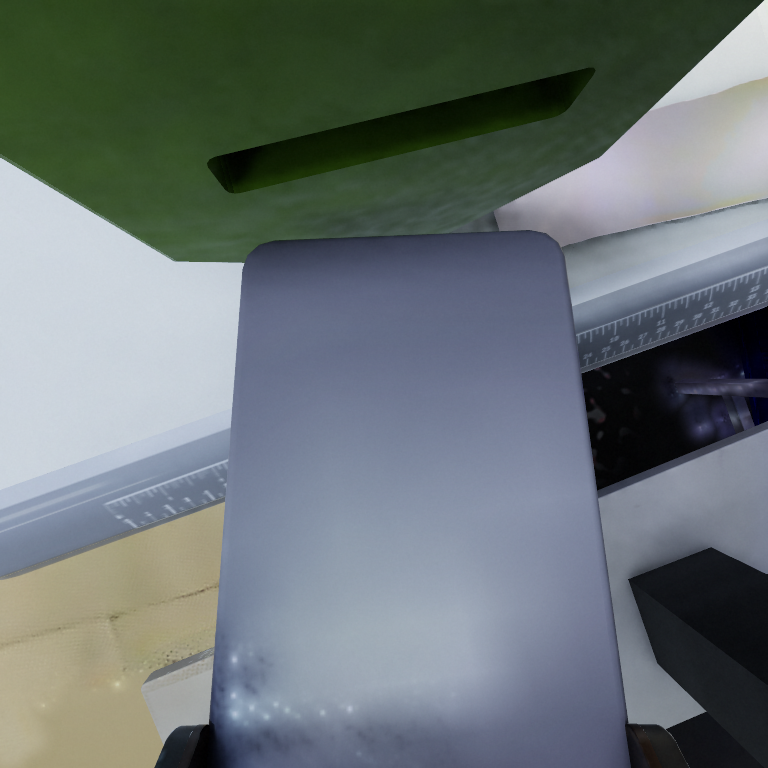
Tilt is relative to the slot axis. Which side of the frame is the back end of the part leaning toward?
Left

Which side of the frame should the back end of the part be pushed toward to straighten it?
Right

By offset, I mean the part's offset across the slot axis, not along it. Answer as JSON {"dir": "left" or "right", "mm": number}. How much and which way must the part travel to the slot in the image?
{"dir": "right", "mm": 7}

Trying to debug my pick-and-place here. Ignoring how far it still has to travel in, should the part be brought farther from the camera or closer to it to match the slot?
Closer

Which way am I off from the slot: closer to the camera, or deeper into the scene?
Deeper into the scene.

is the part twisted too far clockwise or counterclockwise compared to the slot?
counterclockwise

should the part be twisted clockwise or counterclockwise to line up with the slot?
clockwise

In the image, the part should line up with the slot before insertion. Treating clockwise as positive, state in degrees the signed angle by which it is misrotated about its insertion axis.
-3°

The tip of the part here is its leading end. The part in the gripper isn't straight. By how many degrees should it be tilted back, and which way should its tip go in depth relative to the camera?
17°, tip toward the camera

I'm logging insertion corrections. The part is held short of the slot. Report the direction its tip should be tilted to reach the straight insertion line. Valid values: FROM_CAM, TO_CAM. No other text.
TO_CAM

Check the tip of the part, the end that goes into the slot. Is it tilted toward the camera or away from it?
Away from it
